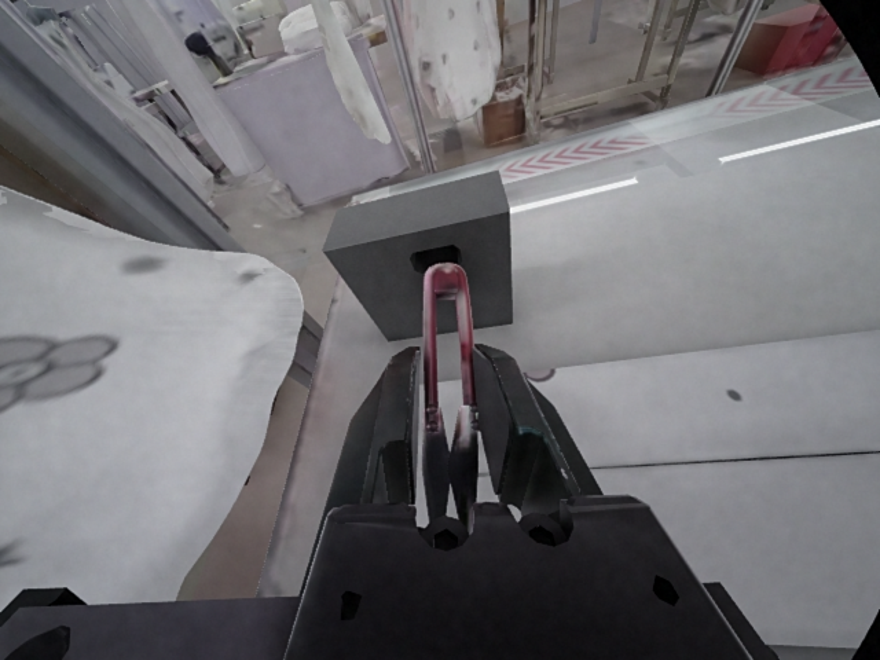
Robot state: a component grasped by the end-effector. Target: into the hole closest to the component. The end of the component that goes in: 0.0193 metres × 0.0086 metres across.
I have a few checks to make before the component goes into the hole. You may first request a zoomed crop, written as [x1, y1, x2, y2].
[340, 190, 600, 450]
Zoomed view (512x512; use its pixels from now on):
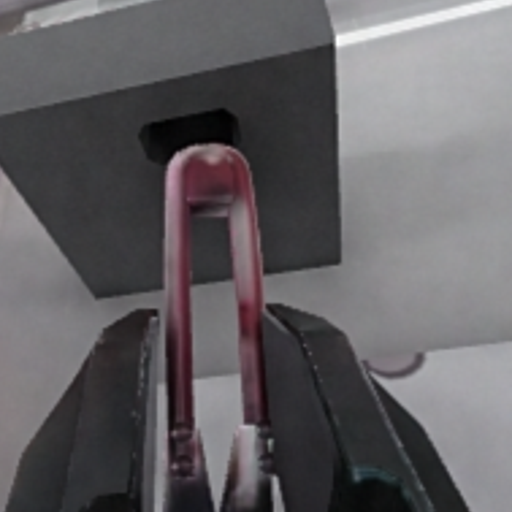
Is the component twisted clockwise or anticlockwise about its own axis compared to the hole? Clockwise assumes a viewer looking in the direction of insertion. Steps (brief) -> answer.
Across its leading end, its midline runs from (183, 150) to (232, 149)
Matched to the hole, that would run from (184, 154) to (231, 146)
So it's rolled about 13° clockwise
=> Clockwise
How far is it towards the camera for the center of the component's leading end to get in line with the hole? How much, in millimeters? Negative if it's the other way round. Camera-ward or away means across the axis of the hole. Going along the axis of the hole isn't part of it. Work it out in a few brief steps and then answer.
Leading end at (207, 150), hole at (190, 138)
Gap along the axis ≈ 7.6 mm
Pushed straight in, it lands at (207, 128)
Its miss has a component of 9.2 px nearer to the camera
Scale that way ≈ 3.29 px/mm
Offset = 9.2 / 3.29 = 2.8 mm
=> -2.8
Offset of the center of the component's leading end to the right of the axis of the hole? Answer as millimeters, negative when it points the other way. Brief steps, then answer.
Leading end at (207, 150), hole at (190, 138)
Gap along the axis ≈ 7.6 mm
Pushed straight in, it lands at (207, 128)
Its miss has a component of 17.0 px to the right
Scale that way ≈ 4.14 px/mm
Offset = 17.0 / 4.14 = 4.1 mm
=> 4.1
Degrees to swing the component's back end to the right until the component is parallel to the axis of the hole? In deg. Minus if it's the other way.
-1
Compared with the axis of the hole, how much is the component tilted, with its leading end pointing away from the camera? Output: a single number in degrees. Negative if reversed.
-11
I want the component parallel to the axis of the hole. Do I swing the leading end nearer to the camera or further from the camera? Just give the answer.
Further
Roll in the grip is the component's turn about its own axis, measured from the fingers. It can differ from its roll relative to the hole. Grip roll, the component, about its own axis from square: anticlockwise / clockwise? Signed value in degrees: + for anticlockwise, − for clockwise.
1
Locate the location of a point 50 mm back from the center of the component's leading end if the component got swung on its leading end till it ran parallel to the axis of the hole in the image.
(214, 342)
